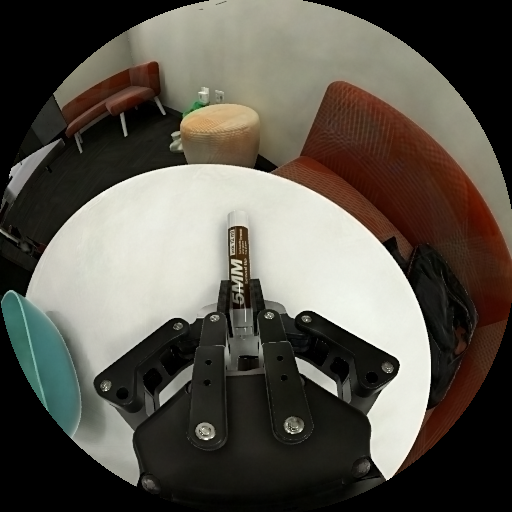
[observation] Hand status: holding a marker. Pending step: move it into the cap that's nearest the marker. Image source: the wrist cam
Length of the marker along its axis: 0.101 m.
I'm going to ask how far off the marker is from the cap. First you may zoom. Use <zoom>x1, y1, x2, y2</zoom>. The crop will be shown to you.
<zoom>170, 280, 280, 390</zoom>
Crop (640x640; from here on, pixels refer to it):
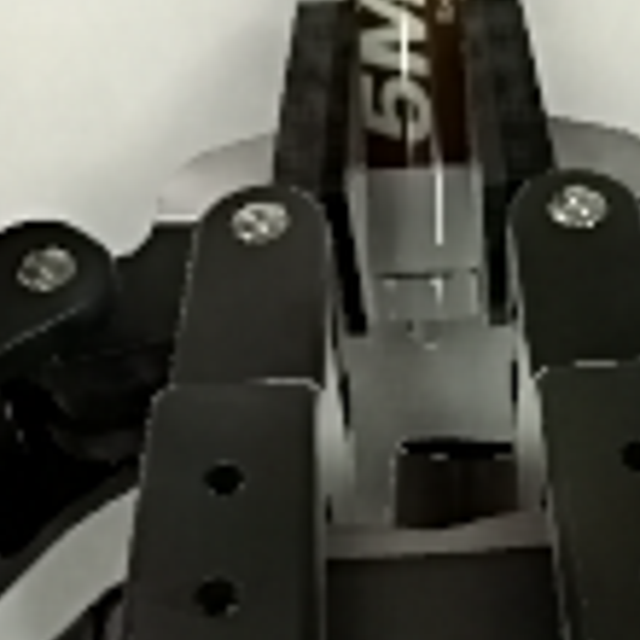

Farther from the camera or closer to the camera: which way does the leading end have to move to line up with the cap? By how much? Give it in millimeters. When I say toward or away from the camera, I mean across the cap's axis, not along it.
Unclear from this view: probably between 10.0 mm closer and 8.0 mm farther. I'd look again from closer, or from another side.

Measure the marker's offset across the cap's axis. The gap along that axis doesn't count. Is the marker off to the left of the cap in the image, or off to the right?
It's off to the left.

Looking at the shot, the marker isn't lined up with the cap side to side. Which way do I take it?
Right

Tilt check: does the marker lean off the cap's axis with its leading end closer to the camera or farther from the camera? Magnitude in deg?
3° farther

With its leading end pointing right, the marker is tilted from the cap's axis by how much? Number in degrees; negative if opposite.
6

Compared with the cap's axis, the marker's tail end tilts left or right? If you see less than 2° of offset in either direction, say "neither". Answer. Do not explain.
left
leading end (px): (427, 346)
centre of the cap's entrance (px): (459, 448)
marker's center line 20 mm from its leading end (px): (417, 190)
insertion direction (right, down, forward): [-0.03, 0.92, -0.39]
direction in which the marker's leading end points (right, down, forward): [0.07, 0.94, -0.33]
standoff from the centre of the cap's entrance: 12.7 mm
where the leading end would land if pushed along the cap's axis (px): (424, 443)
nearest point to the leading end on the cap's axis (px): (462, 348)
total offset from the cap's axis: 5.1 mm
